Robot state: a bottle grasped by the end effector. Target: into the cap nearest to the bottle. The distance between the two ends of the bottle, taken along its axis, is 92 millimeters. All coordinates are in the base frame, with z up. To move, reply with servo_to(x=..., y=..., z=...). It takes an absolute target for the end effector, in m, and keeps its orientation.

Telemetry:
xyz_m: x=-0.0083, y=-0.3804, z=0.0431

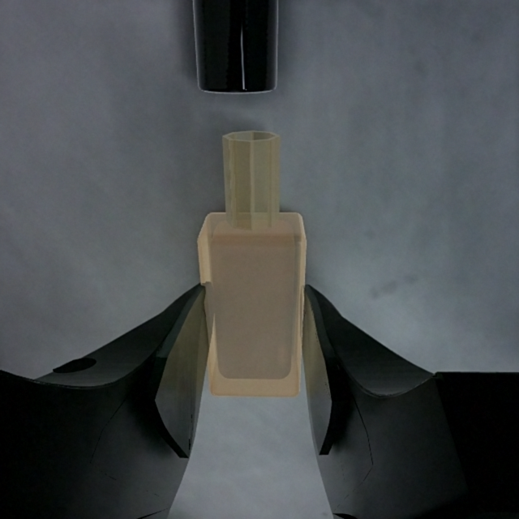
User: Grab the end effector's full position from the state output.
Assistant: x=-0.0083, y=-0.3804, z=0.0431
